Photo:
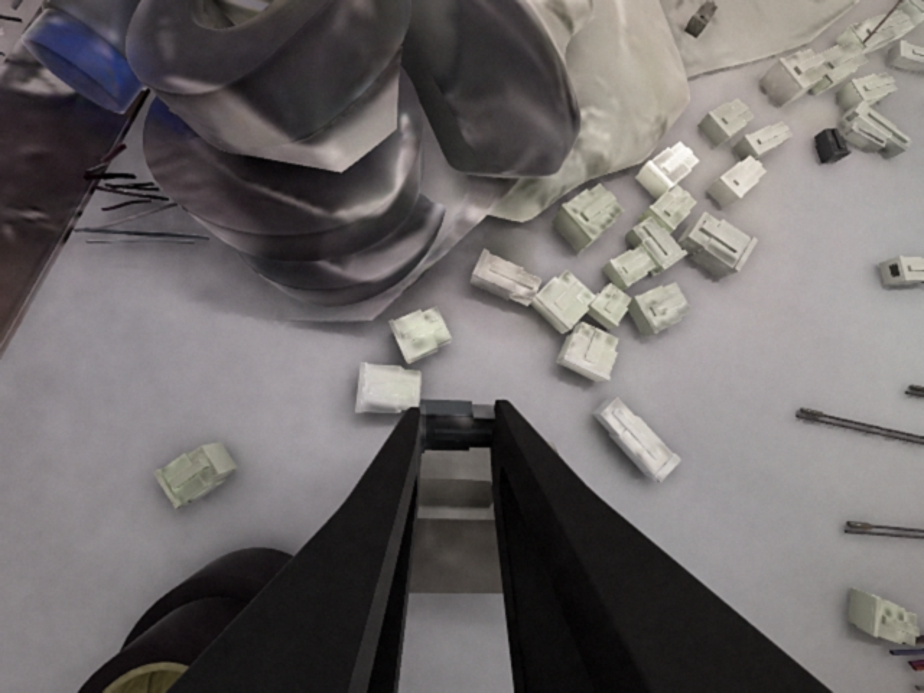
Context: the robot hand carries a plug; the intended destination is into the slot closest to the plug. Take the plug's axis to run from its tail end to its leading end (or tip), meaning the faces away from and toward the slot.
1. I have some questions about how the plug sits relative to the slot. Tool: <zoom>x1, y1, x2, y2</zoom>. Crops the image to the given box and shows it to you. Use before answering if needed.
<zoom>330, 340, 530, 540</zoom>
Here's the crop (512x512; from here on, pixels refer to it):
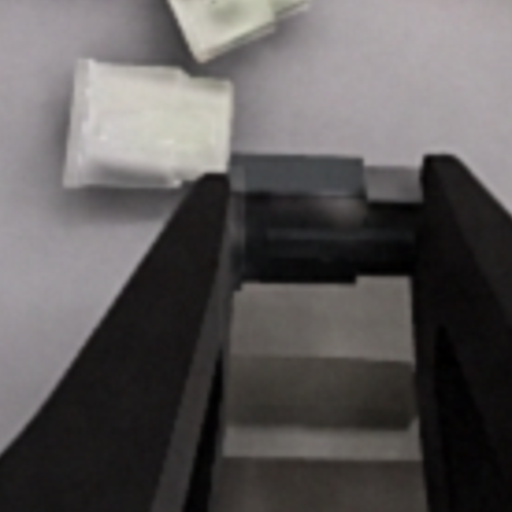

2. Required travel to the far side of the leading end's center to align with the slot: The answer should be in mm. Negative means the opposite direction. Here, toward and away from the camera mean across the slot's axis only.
-0.4

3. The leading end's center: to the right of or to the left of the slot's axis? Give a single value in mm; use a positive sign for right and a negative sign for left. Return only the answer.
-0.1

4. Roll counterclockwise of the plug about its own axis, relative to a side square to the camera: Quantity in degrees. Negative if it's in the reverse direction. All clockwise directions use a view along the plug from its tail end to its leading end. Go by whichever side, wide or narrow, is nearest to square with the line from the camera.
+5.0

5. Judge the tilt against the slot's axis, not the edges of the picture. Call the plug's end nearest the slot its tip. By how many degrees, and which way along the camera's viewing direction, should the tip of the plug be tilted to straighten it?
7.4° toward the camera

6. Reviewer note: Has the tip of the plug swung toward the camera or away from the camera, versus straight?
The tip has swung 7.4° away from the camera.

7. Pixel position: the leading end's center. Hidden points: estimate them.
(321, 268)

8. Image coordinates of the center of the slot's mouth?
(314, 391)

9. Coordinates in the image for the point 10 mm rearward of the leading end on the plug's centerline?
(328, 192)

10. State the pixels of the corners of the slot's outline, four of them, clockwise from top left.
(214, 354), (412, 359), (423, 431), (203, 427)

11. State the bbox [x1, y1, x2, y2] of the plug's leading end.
[223, 242, 417, 291]

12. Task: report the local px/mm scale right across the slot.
9.3

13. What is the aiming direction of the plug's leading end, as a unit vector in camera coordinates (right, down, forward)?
[-0.08, 0.88, 0.47]

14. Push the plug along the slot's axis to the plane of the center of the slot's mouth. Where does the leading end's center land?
(313, 387)
